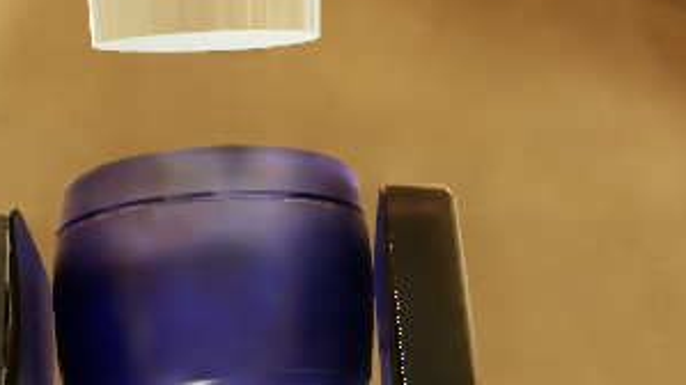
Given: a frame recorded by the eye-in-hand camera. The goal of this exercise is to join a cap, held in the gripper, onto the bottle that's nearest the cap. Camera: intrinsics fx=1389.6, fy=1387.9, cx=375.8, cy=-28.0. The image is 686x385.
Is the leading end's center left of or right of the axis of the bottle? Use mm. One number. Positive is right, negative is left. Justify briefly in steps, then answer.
Leading end at (211, 185), bottle at (207, 42)
Gap along the axis ≈ 14.3 mm
Pushed straight on, it lands at (204, 44)
Its miss has a component of 3.3 px left
Scale that way ≈ 9.95 px/mm
Offset = 3.3 / 9.95 = 0.3 mm
=> -0.3
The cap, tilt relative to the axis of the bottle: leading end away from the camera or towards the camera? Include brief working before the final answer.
If it were straight, the cap would be seen about 91° from end-on
It's seen about 75° from end-on
Its rear end leans 91 - 75 = 16° towards the camera, so its leading end points away from the camera
=> away
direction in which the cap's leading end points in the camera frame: [-0.09, -0.92, 0.39]
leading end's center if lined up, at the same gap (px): (214, 185)
